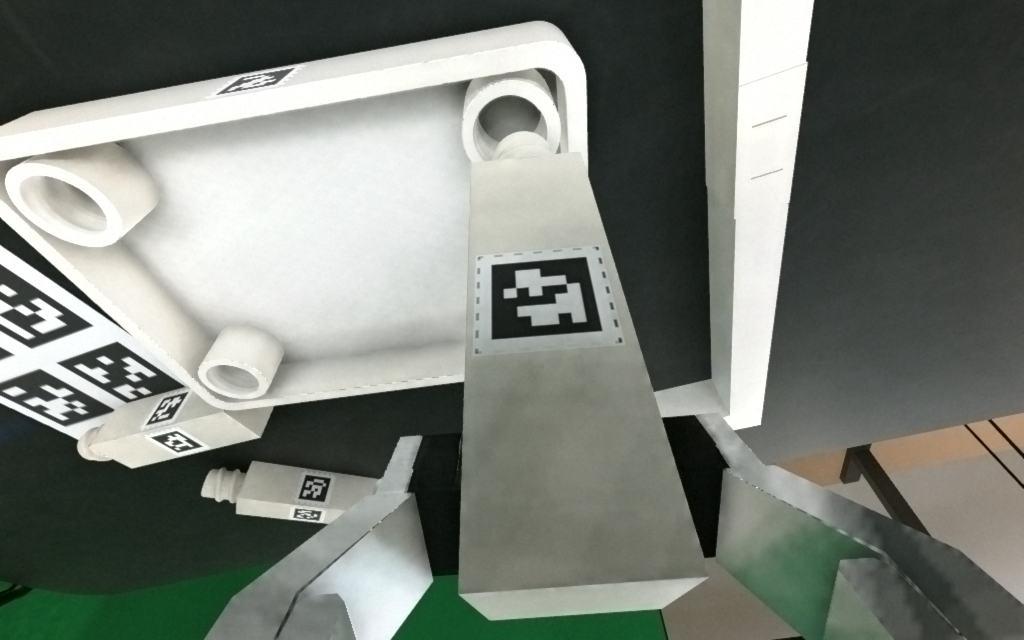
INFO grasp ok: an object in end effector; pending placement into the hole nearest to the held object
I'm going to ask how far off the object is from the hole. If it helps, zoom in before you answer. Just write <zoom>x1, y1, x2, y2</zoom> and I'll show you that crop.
<zoom>380, 70, 660, 350</zoom>
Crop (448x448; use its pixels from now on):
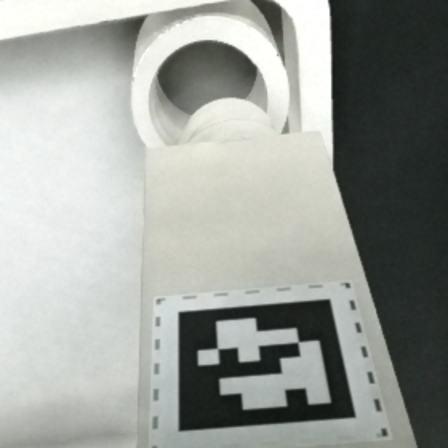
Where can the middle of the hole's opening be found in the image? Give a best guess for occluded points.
[208, 104]
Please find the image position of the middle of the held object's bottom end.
[228, 142]
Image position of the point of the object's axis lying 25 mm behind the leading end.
[237, 211]
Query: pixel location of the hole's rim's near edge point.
[198, 40]
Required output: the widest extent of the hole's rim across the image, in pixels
121
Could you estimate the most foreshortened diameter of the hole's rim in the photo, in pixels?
118
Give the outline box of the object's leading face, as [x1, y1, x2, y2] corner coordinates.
[180, 95, 276, 185]
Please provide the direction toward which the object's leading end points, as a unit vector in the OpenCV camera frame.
[-0.05, -0.76, 0.65]
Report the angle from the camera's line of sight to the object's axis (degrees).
29
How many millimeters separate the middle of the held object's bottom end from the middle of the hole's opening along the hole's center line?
2.5 mm
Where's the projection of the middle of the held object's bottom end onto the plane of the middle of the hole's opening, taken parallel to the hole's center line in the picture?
[227, 137]
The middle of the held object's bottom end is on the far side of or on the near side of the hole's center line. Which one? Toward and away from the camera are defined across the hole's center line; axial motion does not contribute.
Far side
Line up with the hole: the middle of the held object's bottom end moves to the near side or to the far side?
Near side
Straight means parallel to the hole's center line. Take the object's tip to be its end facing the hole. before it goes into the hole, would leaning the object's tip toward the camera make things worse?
yes
